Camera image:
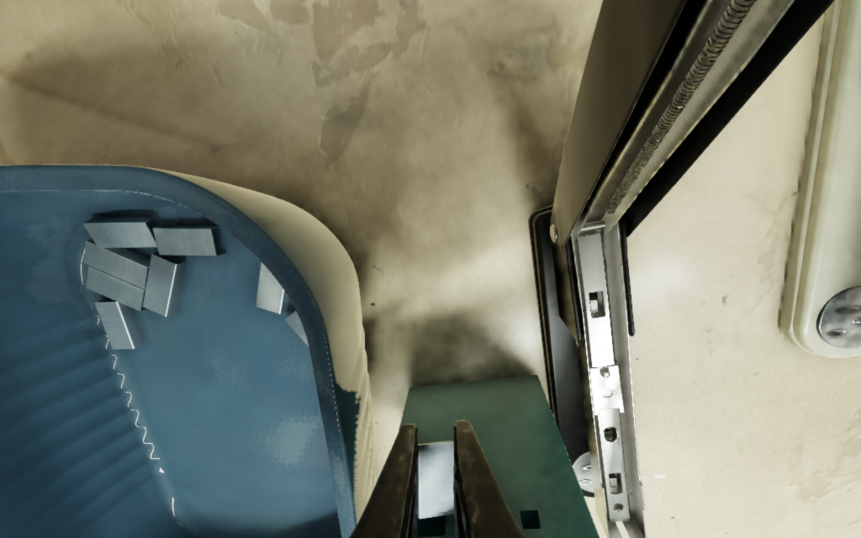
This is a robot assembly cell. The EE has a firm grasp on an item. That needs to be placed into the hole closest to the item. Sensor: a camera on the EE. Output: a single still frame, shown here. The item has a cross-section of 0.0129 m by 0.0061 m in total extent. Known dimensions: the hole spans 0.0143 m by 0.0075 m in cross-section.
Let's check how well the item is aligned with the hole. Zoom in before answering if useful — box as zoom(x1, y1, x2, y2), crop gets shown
zoom(370, 398, 510, 538)
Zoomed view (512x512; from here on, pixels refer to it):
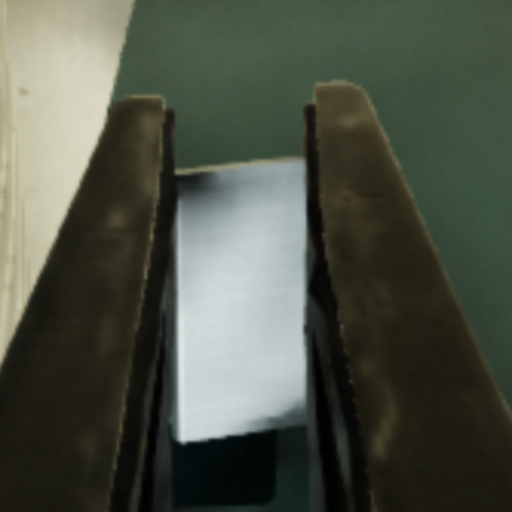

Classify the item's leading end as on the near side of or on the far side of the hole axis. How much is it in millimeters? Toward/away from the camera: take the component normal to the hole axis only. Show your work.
Leading end at (244, 397), hole at (194, 459)
Gap along the axis ≈ 3.1 mm
Pushed straight in, it lands at (251, 424)
Its miss has a component of 11.5 px to the far side
Scale that way ≈ 11.53 px/mm
Offset = 11.5 / 11.53 = 1.0 mm
=> far side, 1.0 mm

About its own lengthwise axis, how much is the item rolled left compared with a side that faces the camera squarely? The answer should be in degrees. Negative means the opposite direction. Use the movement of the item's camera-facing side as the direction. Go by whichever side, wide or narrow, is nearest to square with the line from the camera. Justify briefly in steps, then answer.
Across its leading end, its midline runs from (170, 408) to (318, 386)
Square to the camera, that would run from (170, 396) to (319, 398)
So it's rolled about 9° right
=> -9

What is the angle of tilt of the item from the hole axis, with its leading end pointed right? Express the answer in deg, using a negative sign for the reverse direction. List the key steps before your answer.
Leading end at (244, 397)
20 mm back along its center line: (244, 204)
If it were straight, that would be at (201, 214)
The difference has a component of 44.2 px right
At about 12.39 px/mm, that's 44.2 / 12.39 = 3.6 mm
Its back end leans asin(3.6 / 20) = 10° that way, so its leading end points left
=> -10

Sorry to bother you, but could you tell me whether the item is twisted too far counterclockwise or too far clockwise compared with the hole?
Counterclockwise

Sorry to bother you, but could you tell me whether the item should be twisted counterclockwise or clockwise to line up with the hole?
Clockwise

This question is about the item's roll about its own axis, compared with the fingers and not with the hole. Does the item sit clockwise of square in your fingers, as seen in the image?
No

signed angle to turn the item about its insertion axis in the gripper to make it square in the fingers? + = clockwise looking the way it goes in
+9°
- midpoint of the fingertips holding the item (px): (242, 173)
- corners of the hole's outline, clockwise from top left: (120, 418), (278, 411), (274, 504), (104, 510)
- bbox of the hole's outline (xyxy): [104, 411, 278, 510]
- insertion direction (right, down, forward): [0.18, 0.95, 0.27]
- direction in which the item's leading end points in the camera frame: [0.01, 0.97, 0.24]
